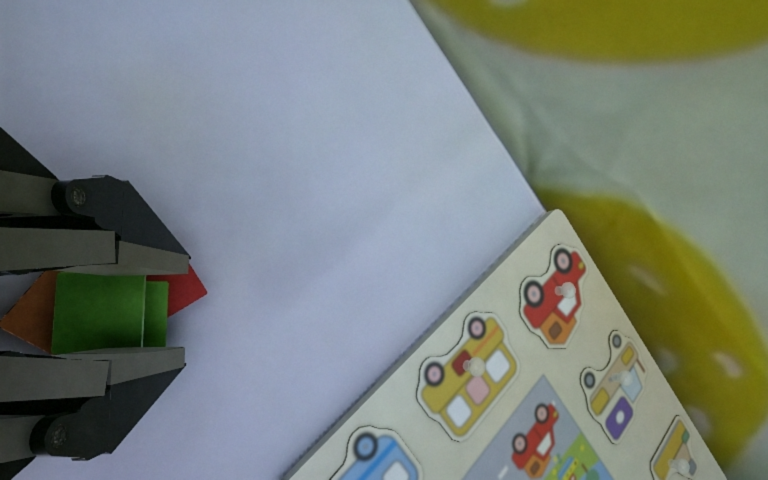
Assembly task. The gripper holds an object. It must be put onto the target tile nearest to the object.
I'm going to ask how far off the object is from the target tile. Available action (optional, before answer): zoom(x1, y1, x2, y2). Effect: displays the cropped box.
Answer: zoom(0, 190, 280, 470)
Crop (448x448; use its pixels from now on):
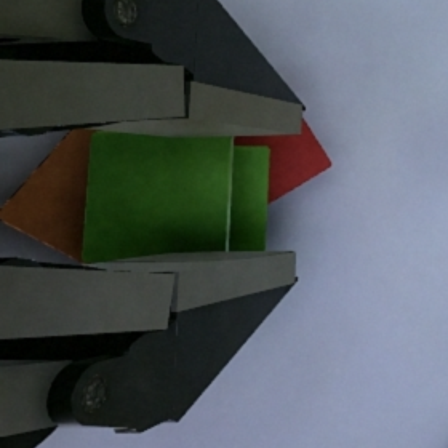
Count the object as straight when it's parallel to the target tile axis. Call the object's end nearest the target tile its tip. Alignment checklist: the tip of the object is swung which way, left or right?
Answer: right
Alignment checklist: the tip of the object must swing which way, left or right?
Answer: left
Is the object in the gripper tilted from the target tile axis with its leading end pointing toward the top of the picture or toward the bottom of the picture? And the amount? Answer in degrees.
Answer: Unclear from this view: somewhere between 12° up and 16° down. I'd look again from closer, or from another side.
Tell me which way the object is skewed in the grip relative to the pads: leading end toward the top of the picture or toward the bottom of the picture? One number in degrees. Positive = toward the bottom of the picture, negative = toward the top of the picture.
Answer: 0
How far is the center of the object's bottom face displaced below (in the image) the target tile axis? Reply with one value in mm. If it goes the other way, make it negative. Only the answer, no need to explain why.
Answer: -1.5
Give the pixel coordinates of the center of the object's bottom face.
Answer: (163, 195)
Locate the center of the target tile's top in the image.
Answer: (204, 203)
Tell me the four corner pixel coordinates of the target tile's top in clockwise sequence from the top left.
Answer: (140, 144), (270, 145), (265, 259), (132, 266)
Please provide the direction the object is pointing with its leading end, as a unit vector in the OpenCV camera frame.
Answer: [-0.25, 0.14, 0.96]
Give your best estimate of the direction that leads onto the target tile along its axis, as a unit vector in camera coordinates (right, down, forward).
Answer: [-0.48, 0.15, 0.87]
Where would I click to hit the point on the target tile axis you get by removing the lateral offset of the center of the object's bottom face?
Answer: (205, 202)
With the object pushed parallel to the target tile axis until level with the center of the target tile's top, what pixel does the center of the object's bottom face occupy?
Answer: (164, 196)
